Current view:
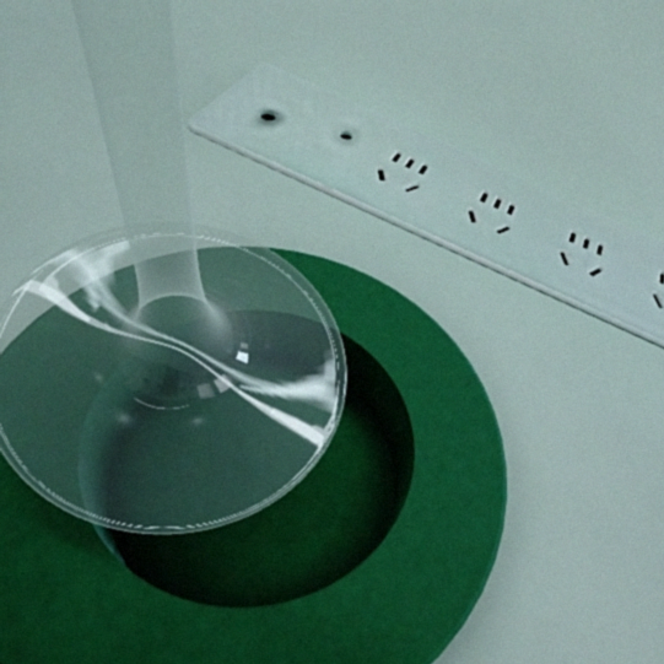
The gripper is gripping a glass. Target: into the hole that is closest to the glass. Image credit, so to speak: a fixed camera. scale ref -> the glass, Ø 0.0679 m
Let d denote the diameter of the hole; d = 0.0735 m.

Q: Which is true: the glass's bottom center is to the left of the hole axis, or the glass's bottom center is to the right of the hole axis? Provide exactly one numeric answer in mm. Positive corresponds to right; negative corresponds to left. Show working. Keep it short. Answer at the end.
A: Bottom at x=184, y=365, hole at x=259, y=435
Gap along the axis ≈ 15.0 mm
Pushed straight in, it lands at x=192, y=401
Its miss has a component of 61.2 px left
Scale that way ≈ 4.57 px/mm
Offset = 61.2 / 4.57 = 13.4 mm
=> -13.4

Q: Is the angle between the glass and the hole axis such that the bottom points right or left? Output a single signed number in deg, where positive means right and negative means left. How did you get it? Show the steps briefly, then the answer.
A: Bottom at x=184, y=365
50 mm back along its center line: x=158, y=196
If it were straight, that would be at x=132, y=146
The difference has a component of 21.9 px right
At about 8.88 px/mm, that's 21.9 / 8.88 = 2.5 mm
Its top leans asin(2.5 / 50) = 3° that way, so its bottom points left
=> -3

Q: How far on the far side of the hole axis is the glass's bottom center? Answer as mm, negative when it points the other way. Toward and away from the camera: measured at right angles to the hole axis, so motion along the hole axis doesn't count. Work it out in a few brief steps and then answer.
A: Bottom at x=184, y=365, hole at x=259, y=435
Gap along the axis ≈ 15.0 mm
Pushed straight in, it lands at x=192, y=401
Its miss has a component of 42.8 px to the far side
Scale that way ≈ 3.84 px/mm
Offset = 42.8 / 3.84 = 11.1 mm
=> 11.1

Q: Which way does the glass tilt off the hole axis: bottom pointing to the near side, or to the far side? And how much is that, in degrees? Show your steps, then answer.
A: Bottom at x=184, y=365
50 mm back along its center line: x=158, y=196
If it were straight, that would be at x=132, y=146
The difference has a component of 44.9 px to the near side
At about 5.38 px/mm, that's 44.9 / 5.38 = 8.3 mm
Its top leans asin(8.3 / 50) = 10° that way, so its bottom points to the far side
=> 10° to the far side
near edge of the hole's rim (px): x=286, y=601
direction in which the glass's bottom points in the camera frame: [-0.30, 0.36, 0.88]
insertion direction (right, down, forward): [-0.21, 0.51, 0.84]
